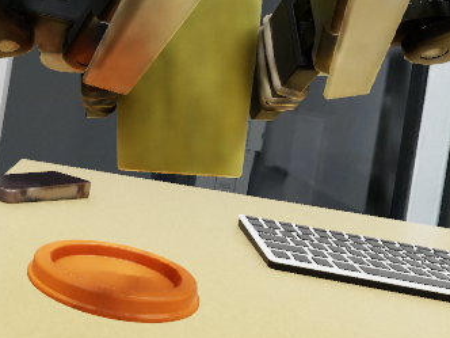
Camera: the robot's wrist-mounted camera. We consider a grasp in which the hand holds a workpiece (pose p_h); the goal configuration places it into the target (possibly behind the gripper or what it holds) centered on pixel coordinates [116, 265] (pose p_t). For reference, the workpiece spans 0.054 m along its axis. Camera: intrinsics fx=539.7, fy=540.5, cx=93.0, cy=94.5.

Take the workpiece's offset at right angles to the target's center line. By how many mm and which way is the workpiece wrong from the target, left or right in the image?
13.9 mm right

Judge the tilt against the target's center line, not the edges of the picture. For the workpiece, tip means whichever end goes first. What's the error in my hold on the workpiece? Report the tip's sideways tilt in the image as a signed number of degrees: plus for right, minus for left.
6°

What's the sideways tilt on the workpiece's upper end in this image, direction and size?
Left, 6°

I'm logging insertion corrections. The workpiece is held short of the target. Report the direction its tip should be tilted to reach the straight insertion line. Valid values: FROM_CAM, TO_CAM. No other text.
FROM_CAM

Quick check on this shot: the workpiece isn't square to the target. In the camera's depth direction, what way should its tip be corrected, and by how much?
Away from the camera, 8°
